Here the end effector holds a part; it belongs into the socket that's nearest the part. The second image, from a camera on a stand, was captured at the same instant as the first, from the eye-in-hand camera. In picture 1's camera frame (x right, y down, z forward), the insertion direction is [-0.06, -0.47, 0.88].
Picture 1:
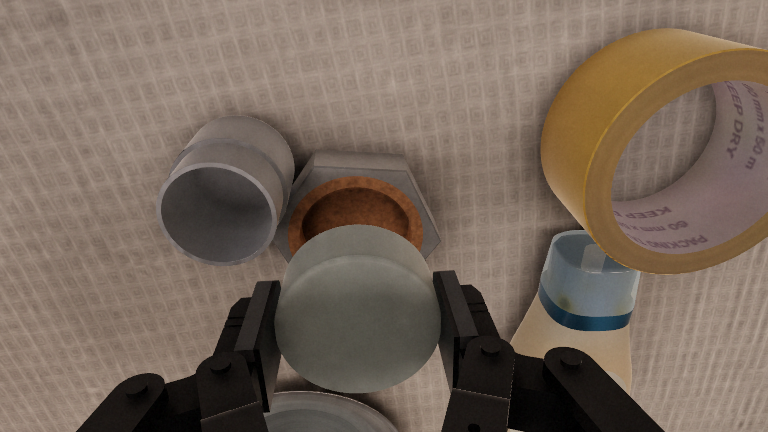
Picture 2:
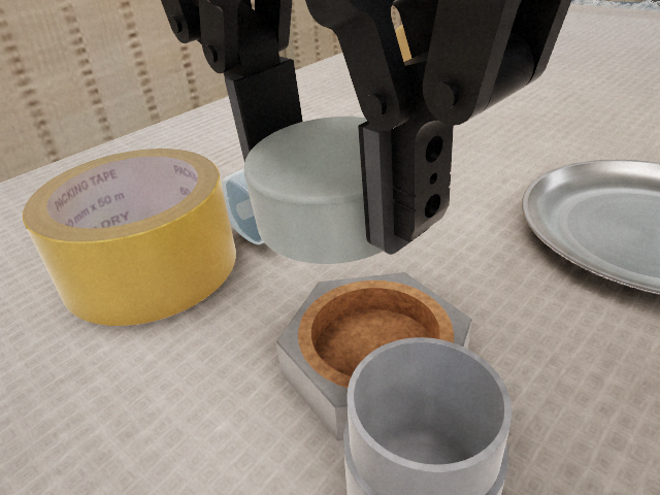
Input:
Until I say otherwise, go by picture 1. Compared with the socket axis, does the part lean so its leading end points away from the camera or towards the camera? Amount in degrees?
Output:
away, 3.8°

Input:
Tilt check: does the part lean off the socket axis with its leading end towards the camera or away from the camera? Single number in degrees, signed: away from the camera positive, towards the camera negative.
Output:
3.8
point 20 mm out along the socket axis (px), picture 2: (374, 292)
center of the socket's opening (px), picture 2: (374, 329)
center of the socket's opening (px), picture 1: (356, 238)
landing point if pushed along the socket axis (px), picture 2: (344, 349)
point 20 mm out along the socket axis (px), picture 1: (356, 261)
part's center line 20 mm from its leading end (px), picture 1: (358, 326)
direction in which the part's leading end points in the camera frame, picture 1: [-0.06, -0.41, 0.91]
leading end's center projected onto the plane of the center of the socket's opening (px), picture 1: (355, 207)
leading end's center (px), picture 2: (336, 213)

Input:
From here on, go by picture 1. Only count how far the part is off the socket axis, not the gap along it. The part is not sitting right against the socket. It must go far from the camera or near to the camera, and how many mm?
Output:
Far from the camera, by 16.5 mm.

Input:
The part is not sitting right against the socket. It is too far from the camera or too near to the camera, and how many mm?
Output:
Too near to the camera, by 16.5 mm.
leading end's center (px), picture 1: (358, 291)

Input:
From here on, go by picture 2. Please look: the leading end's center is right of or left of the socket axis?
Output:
left

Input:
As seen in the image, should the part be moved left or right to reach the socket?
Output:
Right
